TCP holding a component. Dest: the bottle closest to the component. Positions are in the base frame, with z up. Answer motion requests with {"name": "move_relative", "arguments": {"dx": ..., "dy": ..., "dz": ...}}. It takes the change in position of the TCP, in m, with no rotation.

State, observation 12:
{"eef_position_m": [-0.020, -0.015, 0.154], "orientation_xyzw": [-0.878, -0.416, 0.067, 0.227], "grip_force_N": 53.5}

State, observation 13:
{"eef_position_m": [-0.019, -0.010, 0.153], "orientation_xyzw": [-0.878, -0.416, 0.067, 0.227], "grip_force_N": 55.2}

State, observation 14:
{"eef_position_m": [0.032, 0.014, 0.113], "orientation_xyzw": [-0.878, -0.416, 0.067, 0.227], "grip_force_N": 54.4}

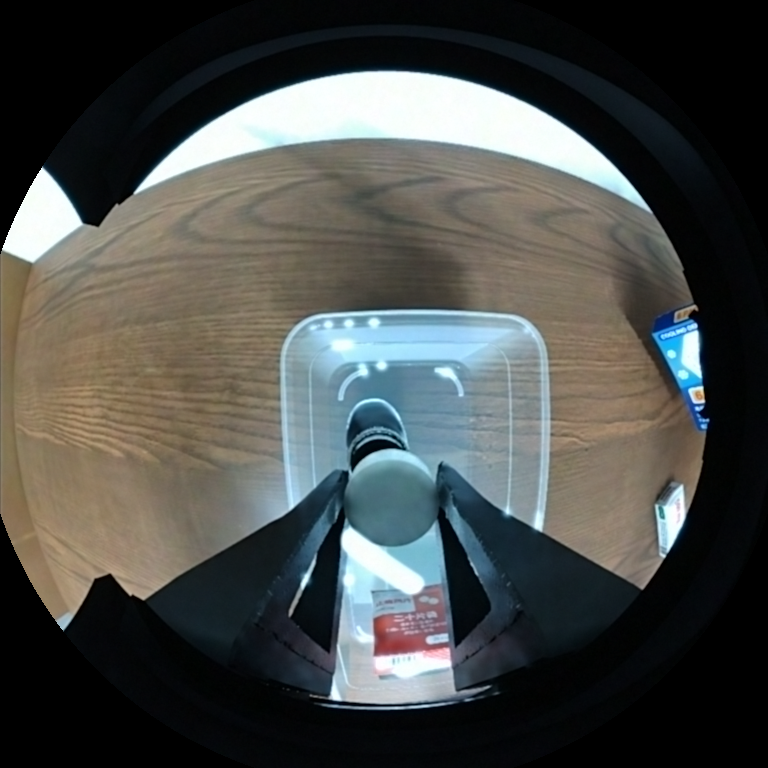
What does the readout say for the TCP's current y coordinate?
0.014
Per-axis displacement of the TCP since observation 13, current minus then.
[0.051, 0.024, -0.040]
